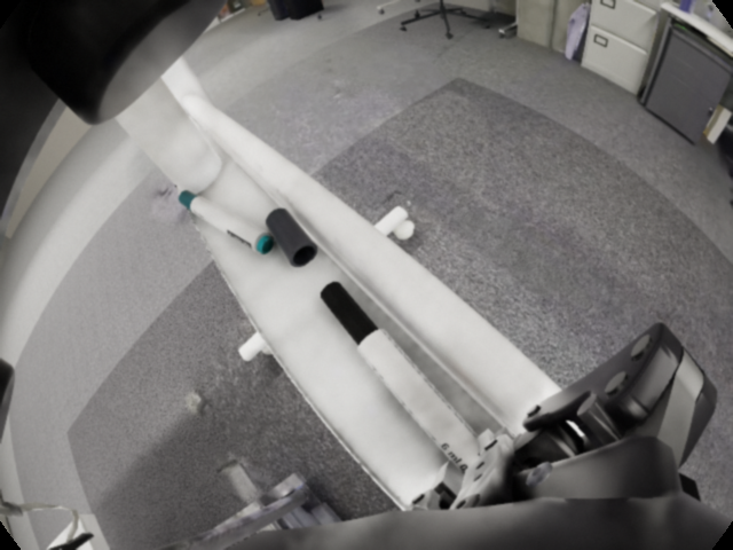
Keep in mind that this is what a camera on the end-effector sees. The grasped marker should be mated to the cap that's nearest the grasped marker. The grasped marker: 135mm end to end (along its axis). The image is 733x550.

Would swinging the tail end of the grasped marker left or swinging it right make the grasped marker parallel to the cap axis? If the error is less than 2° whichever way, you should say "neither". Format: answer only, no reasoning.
neither

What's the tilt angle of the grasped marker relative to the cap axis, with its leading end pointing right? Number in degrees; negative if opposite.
-1
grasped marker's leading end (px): (330, 290)
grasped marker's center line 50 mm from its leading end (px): (384, 356)
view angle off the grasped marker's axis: 60°
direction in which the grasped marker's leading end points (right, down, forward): [-0.60, -0.65, 0.46]
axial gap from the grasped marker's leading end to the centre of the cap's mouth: 30.2 mm
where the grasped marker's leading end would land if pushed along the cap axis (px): (304, 256)
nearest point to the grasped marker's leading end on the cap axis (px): (329, 289)
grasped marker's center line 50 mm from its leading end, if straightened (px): (382, 358)
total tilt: 1°
